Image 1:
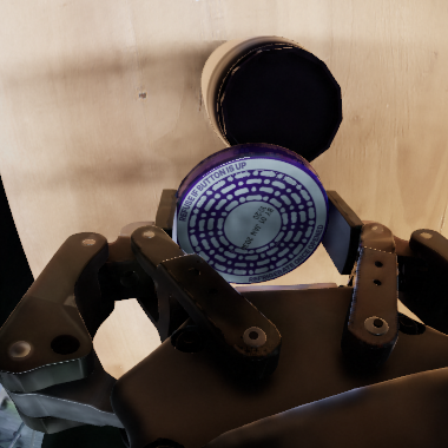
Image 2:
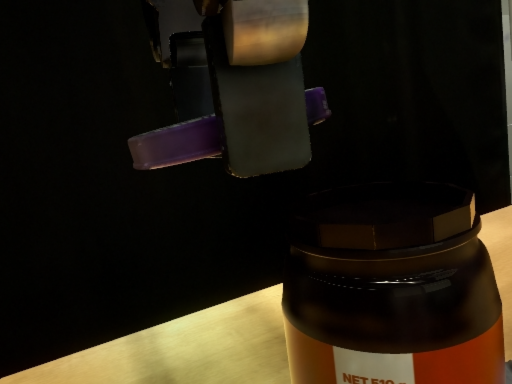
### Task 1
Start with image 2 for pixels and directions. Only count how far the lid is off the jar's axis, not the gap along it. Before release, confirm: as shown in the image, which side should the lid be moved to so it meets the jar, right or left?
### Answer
Right

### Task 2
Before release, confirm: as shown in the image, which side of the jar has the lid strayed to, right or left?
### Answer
Left

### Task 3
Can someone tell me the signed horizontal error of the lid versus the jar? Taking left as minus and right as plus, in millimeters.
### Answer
-44 mm

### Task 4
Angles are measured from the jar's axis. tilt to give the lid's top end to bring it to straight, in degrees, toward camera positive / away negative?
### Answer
-2.8°

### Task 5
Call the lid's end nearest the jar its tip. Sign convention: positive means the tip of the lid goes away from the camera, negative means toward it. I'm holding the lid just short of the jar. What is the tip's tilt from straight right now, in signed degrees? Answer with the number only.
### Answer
2.8

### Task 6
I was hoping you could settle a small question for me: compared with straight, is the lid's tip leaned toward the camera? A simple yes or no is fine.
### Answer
No

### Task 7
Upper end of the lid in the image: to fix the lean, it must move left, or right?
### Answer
right
